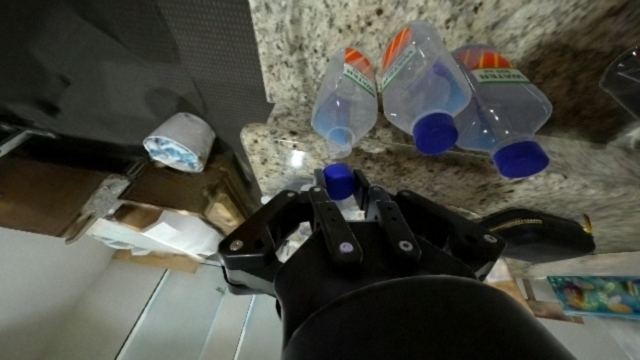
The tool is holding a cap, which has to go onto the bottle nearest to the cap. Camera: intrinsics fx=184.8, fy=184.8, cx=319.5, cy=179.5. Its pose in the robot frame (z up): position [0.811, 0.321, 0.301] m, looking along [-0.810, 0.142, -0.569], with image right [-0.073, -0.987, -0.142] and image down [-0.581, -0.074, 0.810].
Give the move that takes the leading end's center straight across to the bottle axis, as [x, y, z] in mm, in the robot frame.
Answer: [9.2, 0.3, 0.0]
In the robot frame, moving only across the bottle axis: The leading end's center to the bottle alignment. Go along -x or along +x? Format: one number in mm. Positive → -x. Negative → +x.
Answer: -9
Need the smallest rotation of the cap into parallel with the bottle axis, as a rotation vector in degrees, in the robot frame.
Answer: [-12, -16, 0]
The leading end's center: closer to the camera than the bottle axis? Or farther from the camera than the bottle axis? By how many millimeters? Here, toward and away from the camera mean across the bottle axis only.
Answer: farther, 9 mm
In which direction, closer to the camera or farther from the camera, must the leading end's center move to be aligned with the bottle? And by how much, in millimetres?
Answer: closer, 9 mm
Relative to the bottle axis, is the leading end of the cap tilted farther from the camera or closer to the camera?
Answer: farther
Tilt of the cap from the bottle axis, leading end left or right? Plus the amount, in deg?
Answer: left, 11 degrees
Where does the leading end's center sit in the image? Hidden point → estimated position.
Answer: (336, 176)
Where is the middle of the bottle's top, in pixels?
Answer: (338, 149)
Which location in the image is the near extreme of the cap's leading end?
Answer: (337, 162)
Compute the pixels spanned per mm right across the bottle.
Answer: 1.0
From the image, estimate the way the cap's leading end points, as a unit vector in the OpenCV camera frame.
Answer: [-0.06, -0.62, 0.78]
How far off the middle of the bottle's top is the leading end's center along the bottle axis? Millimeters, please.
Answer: 26 mm
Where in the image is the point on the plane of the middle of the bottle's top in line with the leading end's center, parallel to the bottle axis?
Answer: (338, 156)
